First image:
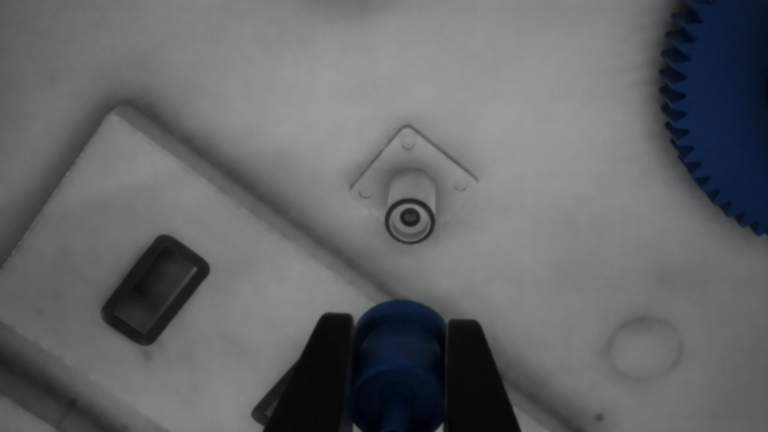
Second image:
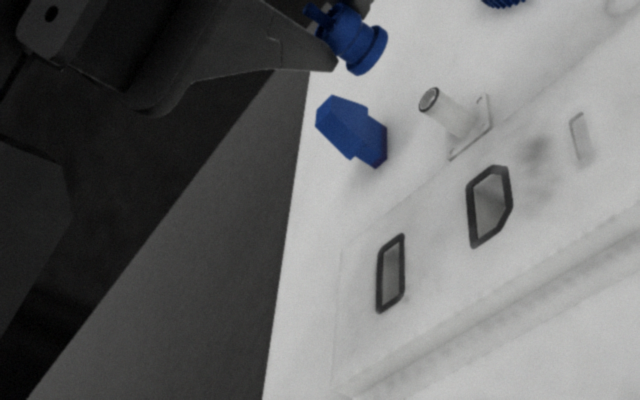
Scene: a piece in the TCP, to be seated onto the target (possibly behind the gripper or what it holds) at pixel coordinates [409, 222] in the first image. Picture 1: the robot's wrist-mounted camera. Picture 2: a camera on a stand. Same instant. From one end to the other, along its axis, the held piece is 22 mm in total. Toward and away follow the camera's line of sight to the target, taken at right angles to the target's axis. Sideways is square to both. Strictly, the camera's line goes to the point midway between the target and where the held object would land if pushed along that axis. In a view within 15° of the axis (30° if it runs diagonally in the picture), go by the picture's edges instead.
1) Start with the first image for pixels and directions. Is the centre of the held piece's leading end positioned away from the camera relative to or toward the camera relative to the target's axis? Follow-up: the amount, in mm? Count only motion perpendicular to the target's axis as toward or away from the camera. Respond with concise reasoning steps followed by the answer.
The first image: leading end at (401, 341), target at (409, 222)
The second image: leading end at (371, 54), target at (427, 99)
Let g be the gap along the axis, d the offset away from the first image's camera, and s the offset to the right in the first image
s ≈ 0.4 mm
In the first image it looks 17.1 mm out along the axis: 0.4 g + 0.91 d = 17.1
In the second image it looks 19.4 mm out along the axis: 0.9 g - 0.43 d + 0.04 s = 19.4
Solving: g = 25.2 mm, d = 7.7 mm
Final answer: away, 7.7 mm
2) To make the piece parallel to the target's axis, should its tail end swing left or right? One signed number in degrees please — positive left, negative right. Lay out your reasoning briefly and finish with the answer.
Leading end at (401, 341)
20 mm back along its center line: (395, 429)
If it were straight, that would be at (394, 427)
The difference has a component of 1.1 px right
At about 8.15 px/mm, that's 1.1 / 8.15 = 0.1 mm
Its tail end leans asin(0.1 / 20) = 0° that way
Final answer: 0
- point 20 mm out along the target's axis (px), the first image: (404, 278)
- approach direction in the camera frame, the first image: [0.06, -0.40, 0.92]
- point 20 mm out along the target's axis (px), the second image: (375, 62)
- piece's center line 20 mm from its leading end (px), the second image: (312, 11)
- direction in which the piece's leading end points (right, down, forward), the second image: [0.79, 0.47, 0.40]
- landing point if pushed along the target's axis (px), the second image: (439, 102)
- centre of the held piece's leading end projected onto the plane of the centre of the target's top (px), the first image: (408, 263)
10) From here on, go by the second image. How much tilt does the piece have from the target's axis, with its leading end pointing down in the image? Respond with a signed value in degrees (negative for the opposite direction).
0
